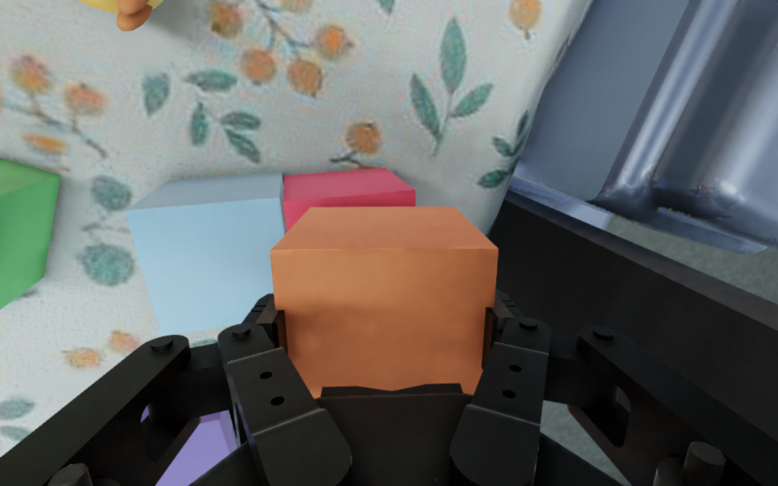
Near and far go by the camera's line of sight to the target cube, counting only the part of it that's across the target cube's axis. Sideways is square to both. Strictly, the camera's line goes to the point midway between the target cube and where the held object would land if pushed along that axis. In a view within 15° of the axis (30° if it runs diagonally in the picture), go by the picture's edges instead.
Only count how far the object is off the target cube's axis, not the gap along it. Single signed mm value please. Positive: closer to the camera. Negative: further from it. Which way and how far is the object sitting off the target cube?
-4.3
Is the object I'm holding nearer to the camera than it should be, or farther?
It's farther than it should be.
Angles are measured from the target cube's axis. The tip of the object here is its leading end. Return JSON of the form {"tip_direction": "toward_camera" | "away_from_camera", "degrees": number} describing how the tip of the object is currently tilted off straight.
{"tip_direction": "away_from_camera", "degrees": 10}
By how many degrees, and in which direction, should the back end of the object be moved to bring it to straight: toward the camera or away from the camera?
10°, away from the camera
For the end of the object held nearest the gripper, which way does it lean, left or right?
left
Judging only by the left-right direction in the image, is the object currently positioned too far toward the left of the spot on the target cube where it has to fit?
No
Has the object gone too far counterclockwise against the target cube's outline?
No
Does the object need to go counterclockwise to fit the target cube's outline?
Yes
